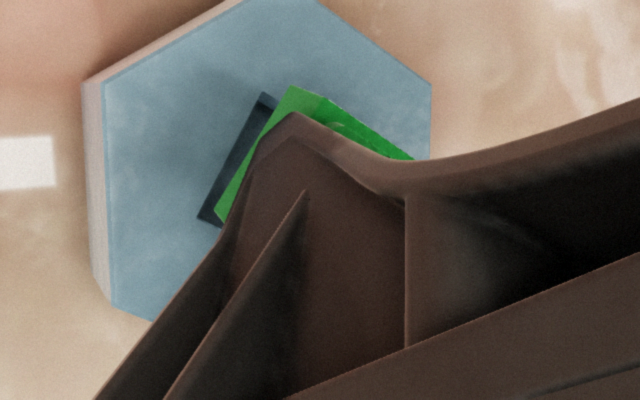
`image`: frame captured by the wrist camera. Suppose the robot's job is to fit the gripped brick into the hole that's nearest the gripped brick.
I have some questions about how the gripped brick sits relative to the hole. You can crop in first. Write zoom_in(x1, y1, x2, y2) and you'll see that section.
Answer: zoom_in(110, 20, 440, 350)
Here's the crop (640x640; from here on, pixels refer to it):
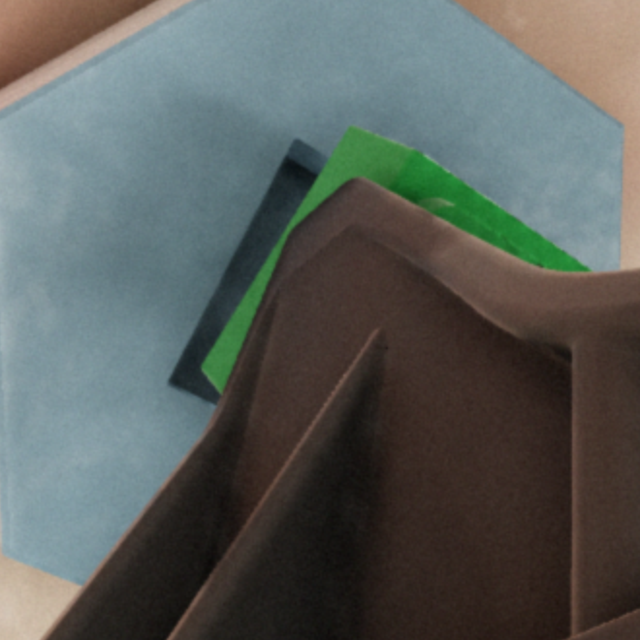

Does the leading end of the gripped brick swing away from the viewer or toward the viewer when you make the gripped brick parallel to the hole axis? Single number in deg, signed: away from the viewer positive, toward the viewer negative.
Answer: -2

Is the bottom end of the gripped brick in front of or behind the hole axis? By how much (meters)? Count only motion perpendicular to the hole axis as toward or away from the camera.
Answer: Behind, 0.0002 m

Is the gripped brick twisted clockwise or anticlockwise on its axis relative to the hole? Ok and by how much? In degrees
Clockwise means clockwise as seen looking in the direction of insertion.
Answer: Clockwise, 1°

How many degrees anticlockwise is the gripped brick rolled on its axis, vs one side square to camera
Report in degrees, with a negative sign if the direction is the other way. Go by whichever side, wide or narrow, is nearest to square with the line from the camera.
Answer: +4
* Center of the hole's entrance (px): (342, 321)
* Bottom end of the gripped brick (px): (385, 313)
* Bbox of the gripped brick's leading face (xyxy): [198, 123, 555, 484]
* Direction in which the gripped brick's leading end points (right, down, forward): [-0.37, -0.28, 0.88]
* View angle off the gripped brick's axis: 26°
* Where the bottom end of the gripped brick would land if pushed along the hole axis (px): (350, 303)
